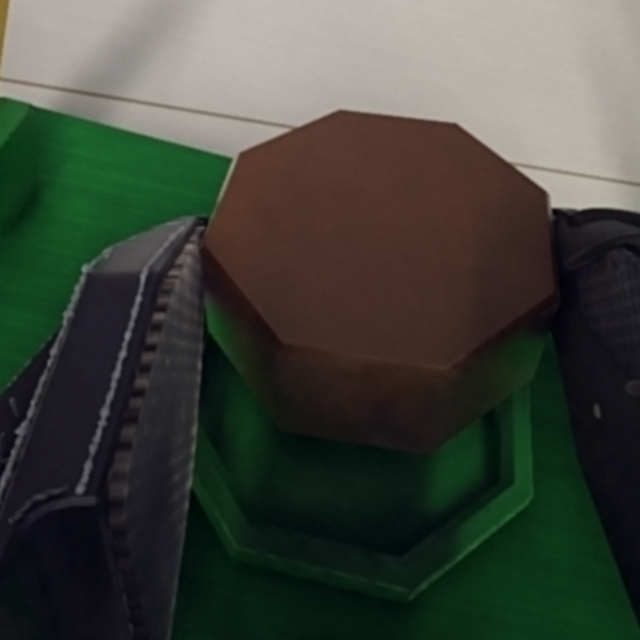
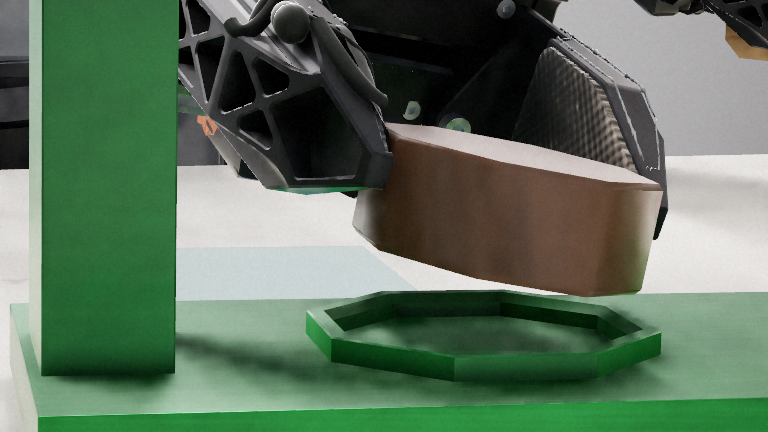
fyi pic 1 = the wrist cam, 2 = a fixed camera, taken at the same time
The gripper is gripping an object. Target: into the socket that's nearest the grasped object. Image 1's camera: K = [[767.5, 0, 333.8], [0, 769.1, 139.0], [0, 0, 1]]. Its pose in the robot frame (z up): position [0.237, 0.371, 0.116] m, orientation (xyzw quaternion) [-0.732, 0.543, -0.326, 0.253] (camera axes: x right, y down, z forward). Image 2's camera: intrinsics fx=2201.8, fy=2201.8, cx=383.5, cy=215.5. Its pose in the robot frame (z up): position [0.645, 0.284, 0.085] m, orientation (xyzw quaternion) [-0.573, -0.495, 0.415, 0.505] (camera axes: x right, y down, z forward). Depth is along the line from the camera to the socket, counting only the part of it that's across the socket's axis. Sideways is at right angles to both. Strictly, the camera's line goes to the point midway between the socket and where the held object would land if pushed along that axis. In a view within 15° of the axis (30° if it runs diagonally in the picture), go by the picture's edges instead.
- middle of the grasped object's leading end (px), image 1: (374, 303)
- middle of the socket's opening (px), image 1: (355, 375)
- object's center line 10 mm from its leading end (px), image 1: (379, 257)
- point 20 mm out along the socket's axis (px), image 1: (388, 295)
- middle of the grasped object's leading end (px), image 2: (493, 262)
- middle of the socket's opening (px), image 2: (481, 319)
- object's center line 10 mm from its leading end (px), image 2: (506, 201)
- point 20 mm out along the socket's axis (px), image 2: (485, 198)
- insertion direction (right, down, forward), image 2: [-0.02, 0.99, 0.15]
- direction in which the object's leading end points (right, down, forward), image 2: [-0.20, 0.97, 0.12]
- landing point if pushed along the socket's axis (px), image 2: (491, 326)
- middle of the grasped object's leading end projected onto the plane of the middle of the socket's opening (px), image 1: (358, 343)
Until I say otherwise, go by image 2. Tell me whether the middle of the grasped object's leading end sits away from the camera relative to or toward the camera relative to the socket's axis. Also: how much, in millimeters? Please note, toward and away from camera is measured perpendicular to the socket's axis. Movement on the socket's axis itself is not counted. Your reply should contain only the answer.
5.3 mm toward
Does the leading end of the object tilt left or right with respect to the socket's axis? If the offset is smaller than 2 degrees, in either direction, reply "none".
left
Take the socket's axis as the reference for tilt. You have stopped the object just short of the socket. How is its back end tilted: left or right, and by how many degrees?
Right, 10°
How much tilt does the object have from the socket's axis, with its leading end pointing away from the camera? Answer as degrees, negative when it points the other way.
-2
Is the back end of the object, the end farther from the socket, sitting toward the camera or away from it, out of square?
Away from it
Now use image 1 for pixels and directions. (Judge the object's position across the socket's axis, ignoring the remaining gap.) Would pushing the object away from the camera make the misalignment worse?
Yes
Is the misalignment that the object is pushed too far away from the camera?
Yes
